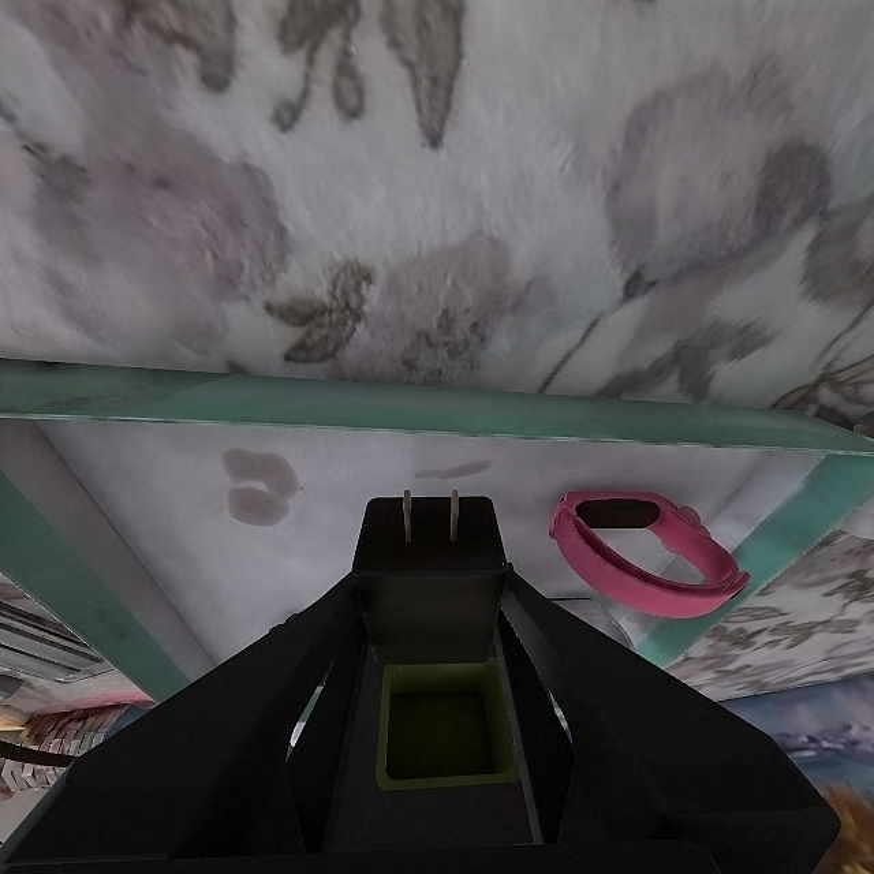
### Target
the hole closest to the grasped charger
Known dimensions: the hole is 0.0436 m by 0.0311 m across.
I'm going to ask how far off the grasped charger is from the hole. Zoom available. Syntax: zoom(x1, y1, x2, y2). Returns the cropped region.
zoom(290, 410, 730, 850)
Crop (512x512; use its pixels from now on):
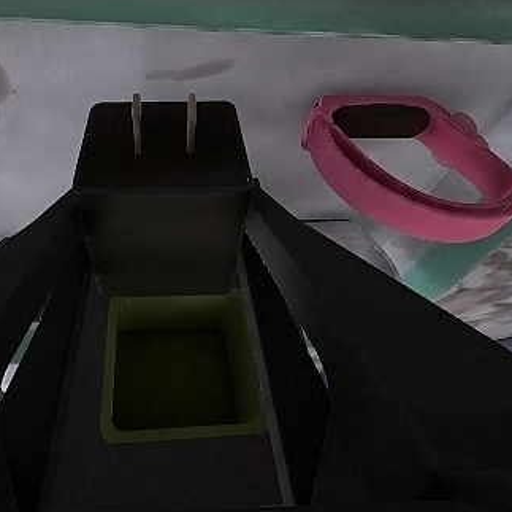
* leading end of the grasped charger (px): (165, 246)
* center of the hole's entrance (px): (183, 354)
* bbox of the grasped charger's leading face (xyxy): [96, 204, 233, 298]
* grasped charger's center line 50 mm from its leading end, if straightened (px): (182, 148)
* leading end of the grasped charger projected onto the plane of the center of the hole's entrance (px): (159, 277)

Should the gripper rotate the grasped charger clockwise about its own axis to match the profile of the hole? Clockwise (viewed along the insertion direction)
no

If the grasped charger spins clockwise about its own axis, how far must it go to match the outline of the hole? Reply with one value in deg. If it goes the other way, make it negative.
-2

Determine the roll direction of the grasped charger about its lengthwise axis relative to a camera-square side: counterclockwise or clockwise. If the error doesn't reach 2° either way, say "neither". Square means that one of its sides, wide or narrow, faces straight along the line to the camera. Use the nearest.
neither

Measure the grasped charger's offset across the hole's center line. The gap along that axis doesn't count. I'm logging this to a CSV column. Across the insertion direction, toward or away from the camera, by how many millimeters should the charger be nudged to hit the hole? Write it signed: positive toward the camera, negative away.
17.8

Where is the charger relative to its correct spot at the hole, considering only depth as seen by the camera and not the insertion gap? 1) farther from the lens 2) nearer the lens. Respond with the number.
1

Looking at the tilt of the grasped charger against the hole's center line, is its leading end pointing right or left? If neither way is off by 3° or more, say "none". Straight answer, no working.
right

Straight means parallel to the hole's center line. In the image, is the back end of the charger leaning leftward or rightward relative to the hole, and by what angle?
Leftward, 6°
